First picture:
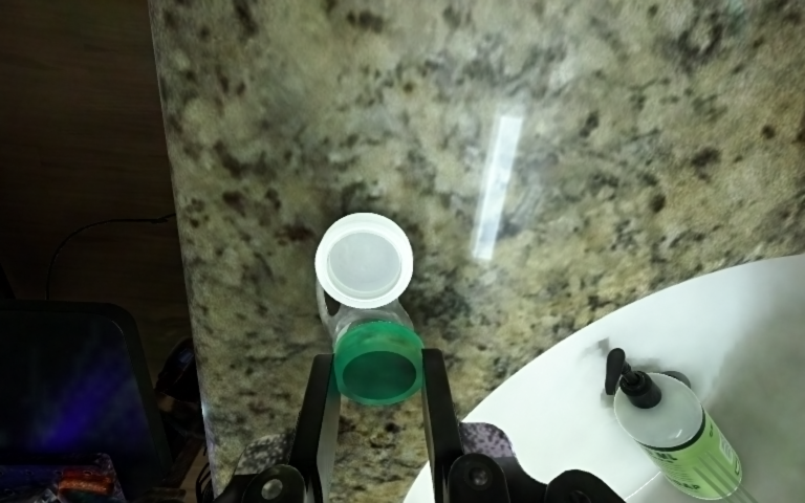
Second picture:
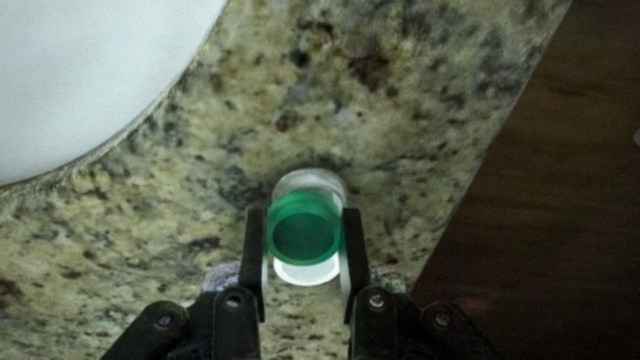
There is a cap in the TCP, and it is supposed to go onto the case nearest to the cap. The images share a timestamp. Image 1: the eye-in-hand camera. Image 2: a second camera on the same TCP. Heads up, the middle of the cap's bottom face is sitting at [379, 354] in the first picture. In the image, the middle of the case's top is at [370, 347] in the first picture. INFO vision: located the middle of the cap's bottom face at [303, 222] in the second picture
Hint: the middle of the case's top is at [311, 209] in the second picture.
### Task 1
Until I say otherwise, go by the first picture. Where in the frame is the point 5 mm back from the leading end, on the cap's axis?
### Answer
[379, 366]
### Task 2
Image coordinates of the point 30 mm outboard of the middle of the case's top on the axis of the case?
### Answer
[364, 416]
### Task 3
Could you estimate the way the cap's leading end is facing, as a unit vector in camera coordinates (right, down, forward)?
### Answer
[-0.06, -0.52, 0.85]
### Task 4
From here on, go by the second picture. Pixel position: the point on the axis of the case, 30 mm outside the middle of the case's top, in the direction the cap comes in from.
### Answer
[315, 269]
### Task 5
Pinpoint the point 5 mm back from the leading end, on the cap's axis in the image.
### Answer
[303, 230]
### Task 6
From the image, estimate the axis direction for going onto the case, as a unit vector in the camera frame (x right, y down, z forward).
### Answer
[-0.05, -0.66, 0.75]
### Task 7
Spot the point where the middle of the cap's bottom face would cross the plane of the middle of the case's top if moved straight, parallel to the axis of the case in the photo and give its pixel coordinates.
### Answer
[302, 212]
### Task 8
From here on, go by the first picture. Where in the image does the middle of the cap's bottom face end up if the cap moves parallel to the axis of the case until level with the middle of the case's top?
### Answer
[380, 343]
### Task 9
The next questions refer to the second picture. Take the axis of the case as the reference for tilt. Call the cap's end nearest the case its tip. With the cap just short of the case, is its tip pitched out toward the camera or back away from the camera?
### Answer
Back away from the camera
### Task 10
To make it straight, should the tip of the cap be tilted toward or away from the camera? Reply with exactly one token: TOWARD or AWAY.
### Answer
TOWARD
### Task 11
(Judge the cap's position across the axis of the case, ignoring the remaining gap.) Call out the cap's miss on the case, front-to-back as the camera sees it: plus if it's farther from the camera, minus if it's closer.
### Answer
+1.1 mm
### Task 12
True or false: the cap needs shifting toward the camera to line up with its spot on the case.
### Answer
True
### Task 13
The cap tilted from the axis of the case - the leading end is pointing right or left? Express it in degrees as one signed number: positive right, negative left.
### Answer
1
